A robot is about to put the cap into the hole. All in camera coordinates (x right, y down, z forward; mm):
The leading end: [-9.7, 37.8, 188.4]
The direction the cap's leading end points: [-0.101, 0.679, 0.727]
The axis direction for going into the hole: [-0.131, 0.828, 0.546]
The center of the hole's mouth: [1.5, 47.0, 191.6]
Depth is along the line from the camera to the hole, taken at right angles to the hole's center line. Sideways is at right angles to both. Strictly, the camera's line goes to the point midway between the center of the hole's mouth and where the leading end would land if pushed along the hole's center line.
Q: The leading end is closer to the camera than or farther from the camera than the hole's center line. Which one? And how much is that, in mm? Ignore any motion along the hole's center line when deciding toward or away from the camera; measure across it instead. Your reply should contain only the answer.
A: 1 mm farther

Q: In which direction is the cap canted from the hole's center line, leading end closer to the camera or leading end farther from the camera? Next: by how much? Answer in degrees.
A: 14° farther

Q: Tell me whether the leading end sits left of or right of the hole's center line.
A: Left
